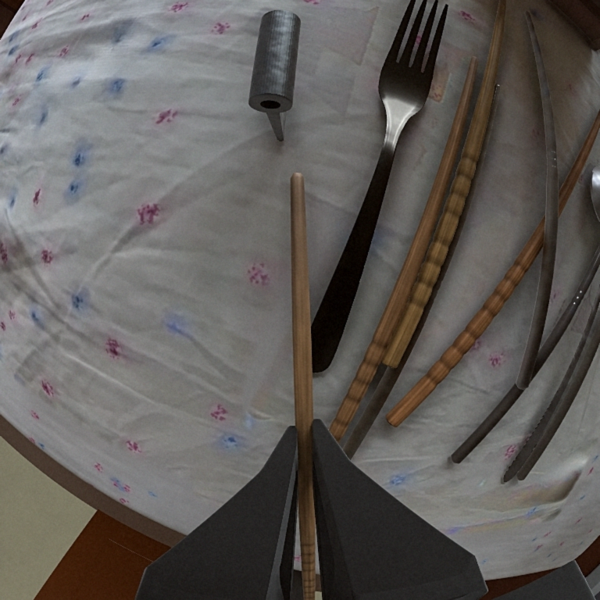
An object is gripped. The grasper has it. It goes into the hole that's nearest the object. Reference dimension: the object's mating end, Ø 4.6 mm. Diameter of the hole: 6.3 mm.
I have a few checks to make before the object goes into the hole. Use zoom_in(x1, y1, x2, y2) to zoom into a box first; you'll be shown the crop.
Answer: zoom_in(190, 50, 440, 300)
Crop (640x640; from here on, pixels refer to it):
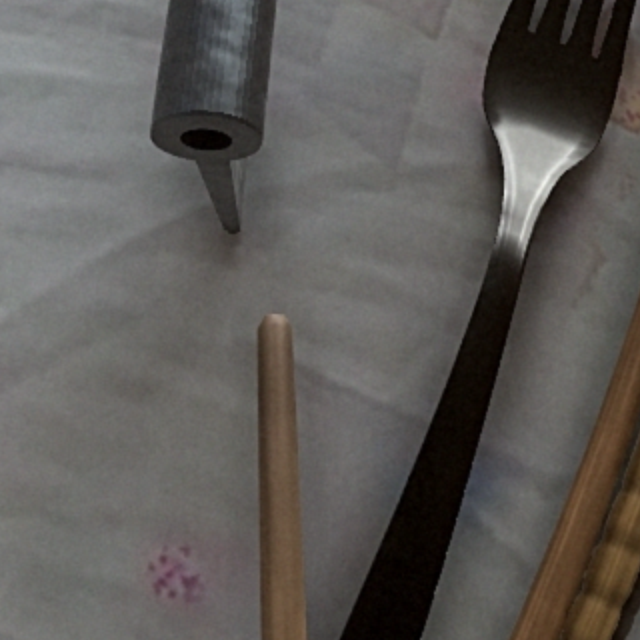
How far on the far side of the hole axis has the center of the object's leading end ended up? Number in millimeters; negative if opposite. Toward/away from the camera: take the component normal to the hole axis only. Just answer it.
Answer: -3.4
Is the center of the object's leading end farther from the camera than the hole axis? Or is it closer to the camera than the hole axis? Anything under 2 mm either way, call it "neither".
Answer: Closer
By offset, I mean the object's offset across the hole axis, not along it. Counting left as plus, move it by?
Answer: 9.7 mm
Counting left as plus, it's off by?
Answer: -9.7 mm
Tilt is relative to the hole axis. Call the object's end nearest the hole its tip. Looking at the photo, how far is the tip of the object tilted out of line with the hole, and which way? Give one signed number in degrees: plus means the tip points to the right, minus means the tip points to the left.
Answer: -6°
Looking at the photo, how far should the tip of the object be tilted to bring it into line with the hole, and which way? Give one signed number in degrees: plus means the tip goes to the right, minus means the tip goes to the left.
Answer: 6°
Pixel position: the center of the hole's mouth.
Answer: x=206, y=140
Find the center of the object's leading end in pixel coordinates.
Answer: x=274, y=316
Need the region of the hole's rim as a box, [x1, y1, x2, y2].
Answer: [180, 128, 232, 150]
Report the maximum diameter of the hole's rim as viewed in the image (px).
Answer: 52 px
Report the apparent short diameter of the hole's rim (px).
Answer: 21 px
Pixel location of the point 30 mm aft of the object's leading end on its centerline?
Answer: x=282, y=581
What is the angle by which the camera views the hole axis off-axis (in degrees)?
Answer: 64°
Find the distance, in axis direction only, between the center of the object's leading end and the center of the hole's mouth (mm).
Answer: 23.2 mm
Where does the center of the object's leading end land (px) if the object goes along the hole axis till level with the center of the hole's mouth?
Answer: x=288, y=134
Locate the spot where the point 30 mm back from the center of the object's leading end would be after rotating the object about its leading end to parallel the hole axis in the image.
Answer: x=254, y=581
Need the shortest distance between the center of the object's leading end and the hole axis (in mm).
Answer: 10.2 mm
